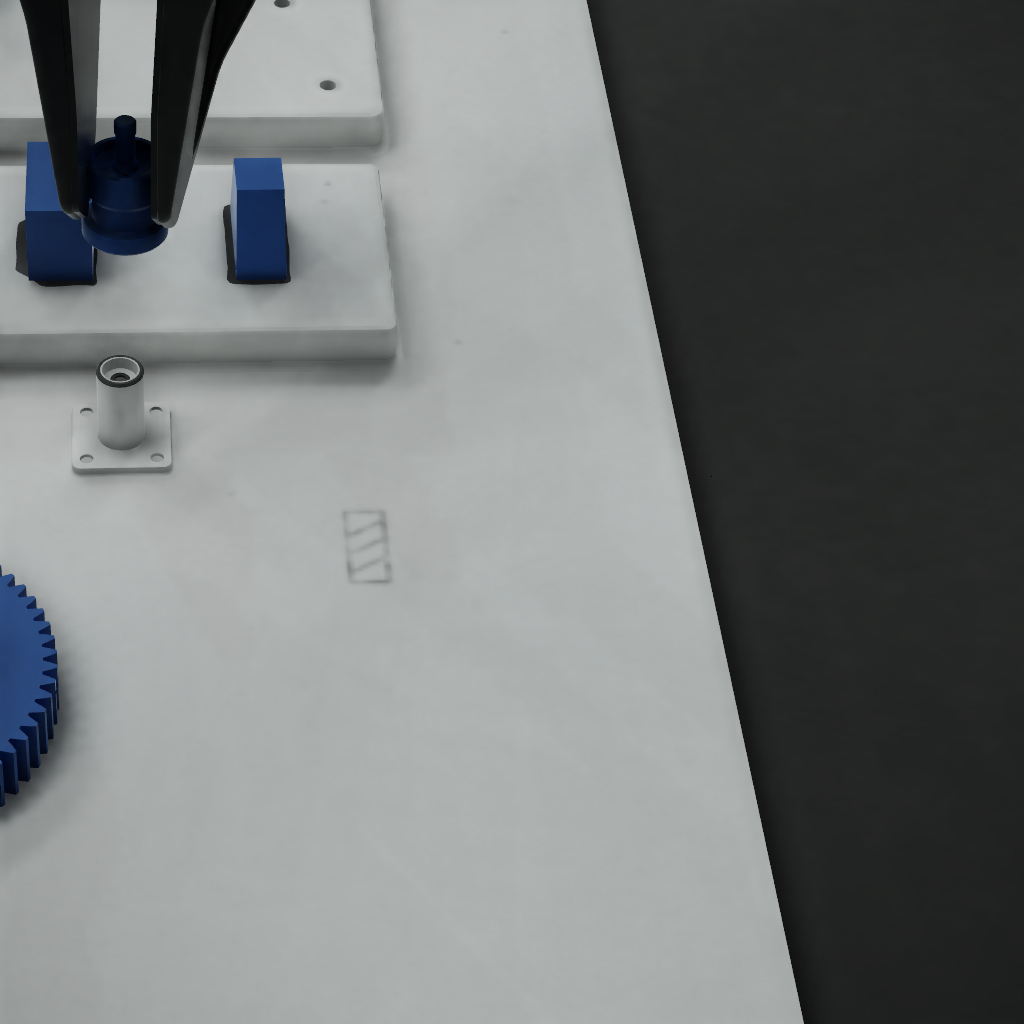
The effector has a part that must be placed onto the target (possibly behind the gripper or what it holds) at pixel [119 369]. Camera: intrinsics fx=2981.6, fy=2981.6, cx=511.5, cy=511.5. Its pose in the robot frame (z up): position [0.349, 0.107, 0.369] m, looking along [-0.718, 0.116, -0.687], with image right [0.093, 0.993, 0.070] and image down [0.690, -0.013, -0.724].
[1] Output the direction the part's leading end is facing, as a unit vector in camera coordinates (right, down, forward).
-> [-0.08, 0.76, 0.64]
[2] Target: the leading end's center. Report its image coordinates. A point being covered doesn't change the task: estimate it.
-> (125, 232)
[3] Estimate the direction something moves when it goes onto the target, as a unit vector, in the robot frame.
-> [0.00, 0.00, -1.00]
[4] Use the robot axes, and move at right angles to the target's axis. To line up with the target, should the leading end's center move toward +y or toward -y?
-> -y
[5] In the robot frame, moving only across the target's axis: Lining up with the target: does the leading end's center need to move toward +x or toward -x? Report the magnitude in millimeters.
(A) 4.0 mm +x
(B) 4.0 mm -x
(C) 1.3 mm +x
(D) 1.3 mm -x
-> B
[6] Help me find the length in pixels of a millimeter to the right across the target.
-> 5.8
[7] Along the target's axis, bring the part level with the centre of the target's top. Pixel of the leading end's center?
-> (128, 384)
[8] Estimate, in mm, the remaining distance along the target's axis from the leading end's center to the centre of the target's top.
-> 33.6 mm
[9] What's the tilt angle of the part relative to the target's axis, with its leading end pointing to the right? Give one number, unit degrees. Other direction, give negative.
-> -1
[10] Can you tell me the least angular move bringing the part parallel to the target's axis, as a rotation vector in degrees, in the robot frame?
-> [1, 4, 0]
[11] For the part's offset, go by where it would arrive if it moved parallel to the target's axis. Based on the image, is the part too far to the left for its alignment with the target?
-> No
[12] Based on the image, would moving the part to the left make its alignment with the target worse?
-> No
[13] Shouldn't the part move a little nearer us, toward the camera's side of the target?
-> No
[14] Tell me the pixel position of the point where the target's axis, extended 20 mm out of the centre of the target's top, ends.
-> (117, 280)
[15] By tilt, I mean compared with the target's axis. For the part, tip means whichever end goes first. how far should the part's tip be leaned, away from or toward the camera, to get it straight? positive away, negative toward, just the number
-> +3°
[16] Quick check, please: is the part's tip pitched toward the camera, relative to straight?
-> Yes
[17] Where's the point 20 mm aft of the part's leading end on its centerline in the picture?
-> (124, 130)
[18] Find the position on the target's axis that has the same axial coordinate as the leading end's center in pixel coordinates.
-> (115, 217)
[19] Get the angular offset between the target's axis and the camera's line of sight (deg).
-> 49°
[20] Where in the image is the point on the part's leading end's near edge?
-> (125, 257)
